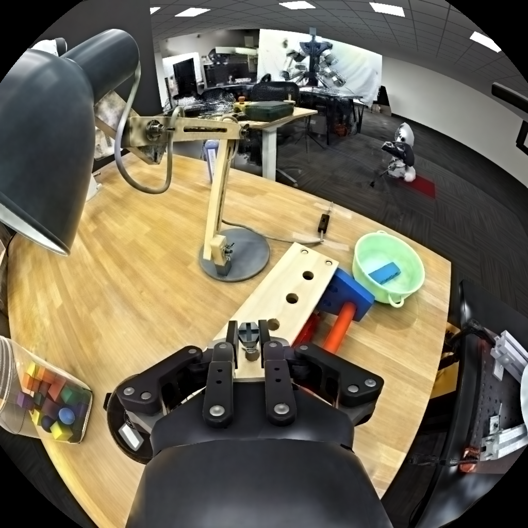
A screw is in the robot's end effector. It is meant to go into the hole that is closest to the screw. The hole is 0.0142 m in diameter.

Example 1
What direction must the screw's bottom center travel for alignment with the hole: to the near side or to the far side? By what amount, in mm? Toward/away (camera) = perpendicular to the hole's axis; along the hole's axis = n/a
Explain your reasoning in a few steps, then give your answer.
Bottom at [251, 350], hole at [252, 354]
Gap along the axis ≈ 3.3 mm
Pushed straight in, it lands at [251, 351]
Its miss has a component of 3.3 px to the far side
Scale that way ≈ 0.93 px/mm
Offset = 3.3 / 0.93 = 3.5 mm
=> Near side, 3.5 mm
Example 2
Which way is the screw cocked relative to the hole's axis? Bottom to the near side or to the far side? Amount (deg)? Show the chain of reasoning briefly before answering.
If it were straight, the screw would be seen about 18° from end-on
It's seen about 17° from end-on
Its back end leans 18 - 17 = 1° to the near side, so its bottom points to the far side
=> Far side, 1 degree
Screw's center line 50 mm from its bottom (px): [248, 332]
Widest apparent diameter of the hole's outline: 14 px
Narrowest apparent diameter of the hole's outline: 13 px
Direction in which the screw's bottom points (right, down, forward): [-0.01, 0.63, 0.78]
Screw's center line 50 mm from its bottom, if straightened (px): [247, 331]
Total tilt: 2 degrees
